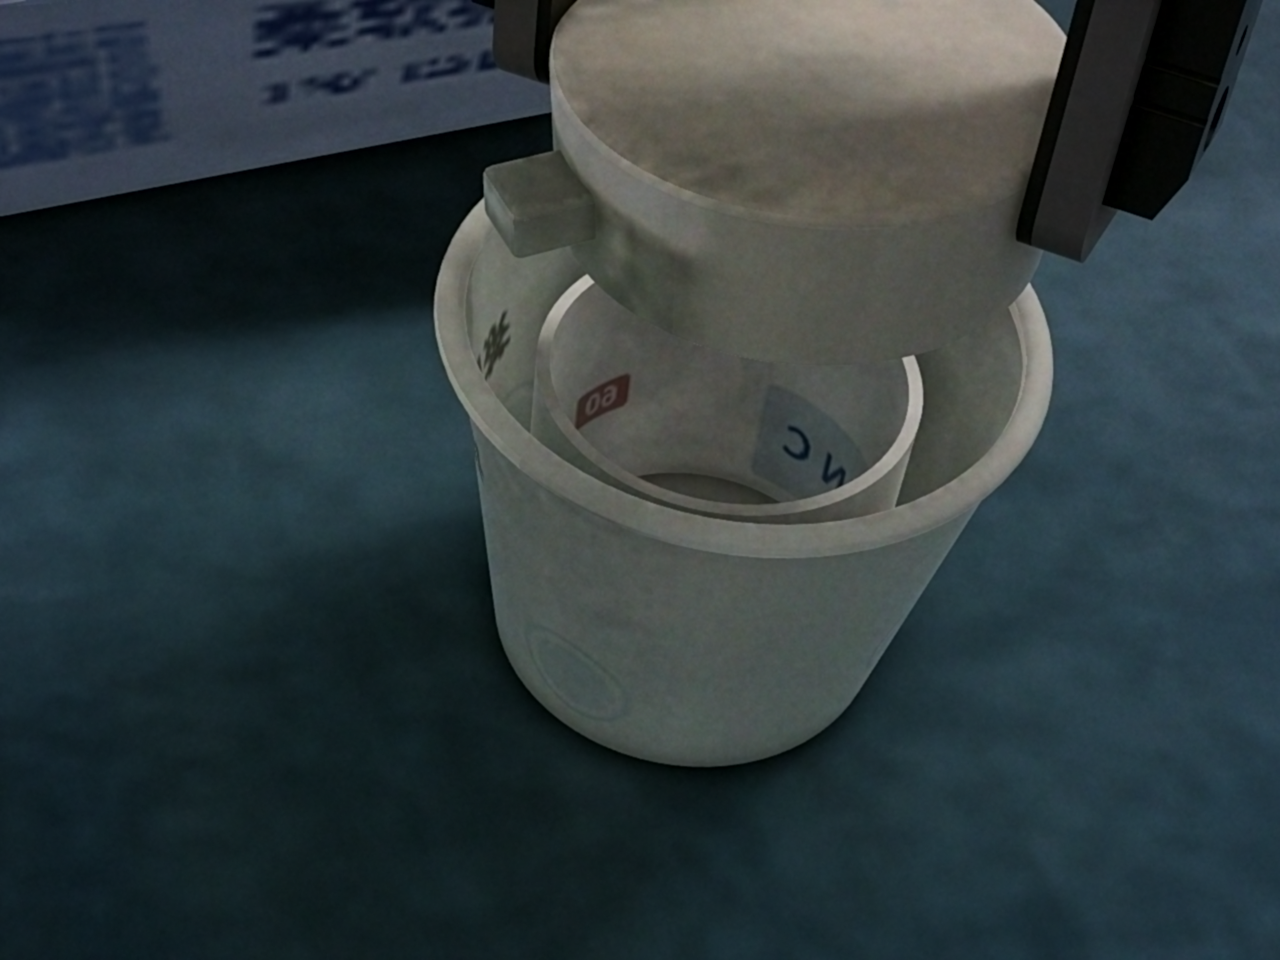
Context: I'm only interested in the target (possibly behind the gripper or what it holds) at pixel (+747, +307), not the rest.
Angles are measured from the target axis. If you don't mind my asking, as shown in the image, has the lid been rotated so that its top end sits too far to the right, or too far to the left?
Its top end sits 4° too far to the left.
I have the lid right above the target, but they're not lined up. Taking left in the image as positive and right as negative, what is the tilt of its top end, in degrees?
4°
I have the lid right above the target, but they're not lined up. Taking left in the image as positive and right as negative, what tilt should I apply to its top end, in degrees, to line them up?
-4°
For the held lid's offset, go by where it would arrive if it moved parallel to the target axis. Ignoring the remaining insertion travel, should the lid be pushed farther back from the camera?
Yes.
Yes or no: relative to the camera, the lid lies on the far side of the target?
No
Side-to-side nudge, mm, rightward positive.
-3.6 mm
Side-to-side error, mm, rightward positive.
3.6 mm
